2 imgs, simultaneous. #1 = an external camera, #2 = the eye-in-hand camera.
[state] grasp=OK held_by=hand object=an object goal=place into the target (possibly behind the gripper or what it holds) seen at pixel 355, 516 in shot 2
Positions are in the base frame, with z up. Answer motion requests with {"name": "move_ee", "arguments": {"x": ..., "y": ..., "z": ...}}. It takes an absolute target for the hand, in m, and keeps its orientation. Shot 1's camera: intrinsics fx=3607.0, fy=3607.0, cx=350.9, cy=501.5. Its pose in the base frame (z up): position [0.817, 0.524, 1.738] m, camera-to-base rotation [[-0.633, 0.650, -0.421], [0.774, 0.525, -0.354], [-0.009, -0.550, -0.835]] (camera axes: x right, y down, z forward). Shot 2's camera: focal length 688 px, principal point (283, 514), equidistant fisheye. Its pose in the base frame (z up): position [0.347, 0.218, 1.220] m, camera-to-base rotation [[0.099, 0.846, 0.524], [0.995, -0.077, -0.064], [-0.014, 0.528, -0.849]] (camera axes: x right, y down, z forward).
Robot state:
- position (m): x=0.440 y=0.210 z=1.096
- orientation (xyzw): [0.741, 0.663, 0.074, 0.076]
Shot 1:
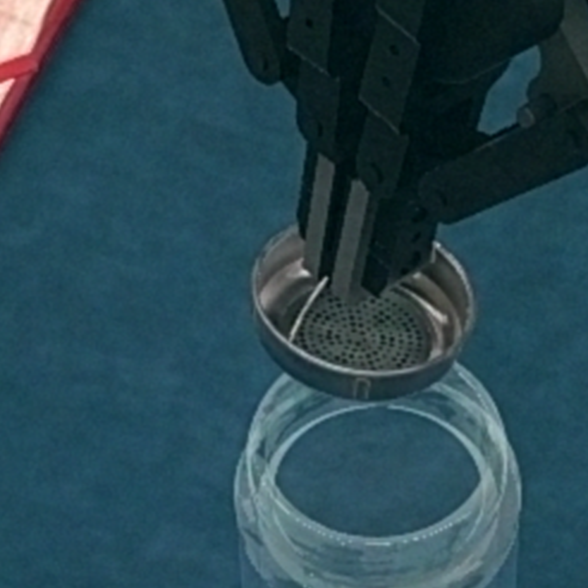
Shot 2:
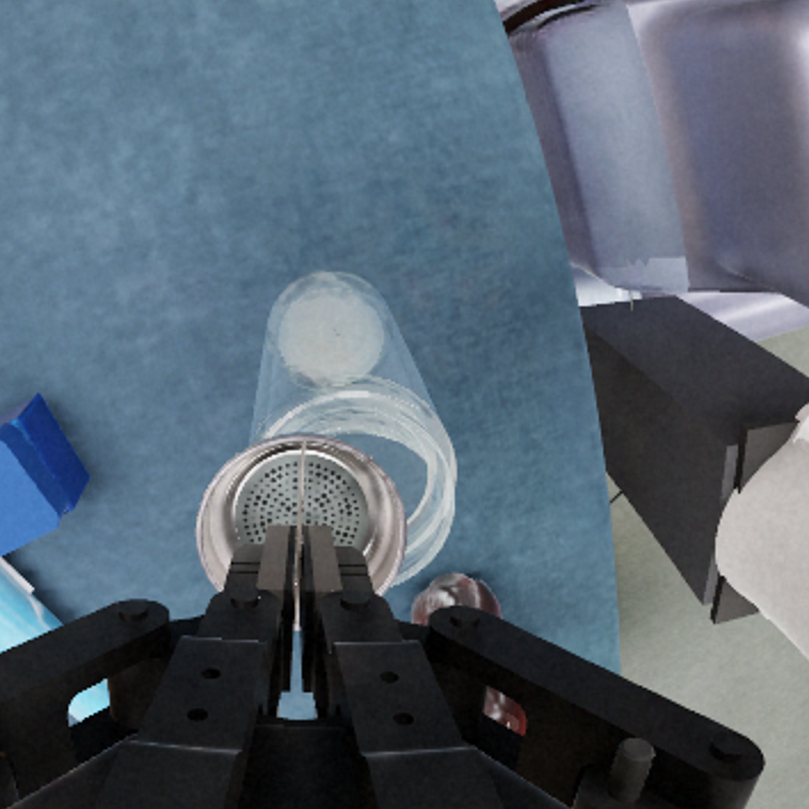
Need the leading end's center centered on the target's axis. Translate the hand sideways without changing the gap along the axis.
{"name": "move_ee", "arguments": {"x": 0.451, "y": 0.225, "z": 1.096}}
